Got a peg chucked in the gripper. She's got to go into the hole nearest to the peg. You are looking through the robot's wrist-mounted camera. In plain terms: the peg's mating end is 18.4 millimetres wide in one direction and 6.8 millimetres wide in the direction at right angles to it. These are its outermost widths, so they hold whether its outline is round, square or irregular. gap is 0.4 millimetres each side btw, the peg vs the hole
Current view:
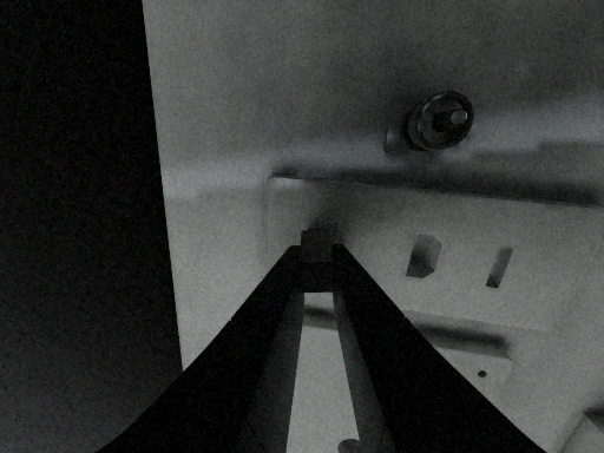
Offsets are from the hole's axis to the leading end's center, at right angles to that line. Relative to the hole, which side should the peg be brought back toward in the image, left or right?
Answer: Right

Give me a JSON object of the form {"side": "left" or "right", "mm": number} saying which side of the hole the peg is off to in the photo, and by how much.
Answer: {"side": "left", "mm": 3}

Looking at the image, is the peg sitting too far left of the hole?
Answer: Yes

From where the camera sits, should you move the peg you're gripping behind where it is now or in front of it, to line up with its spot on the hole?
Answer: In front

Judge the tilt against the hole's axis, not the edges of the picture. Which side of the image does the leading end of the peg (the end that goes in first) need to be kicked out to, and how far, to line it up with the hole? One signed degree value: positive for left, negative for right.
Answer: -3°

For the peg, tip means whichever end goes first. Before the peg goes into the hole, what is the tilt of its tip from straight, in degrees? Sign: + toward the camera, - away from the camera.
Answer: -6°

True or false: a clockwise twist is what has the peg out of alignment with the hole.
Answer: False
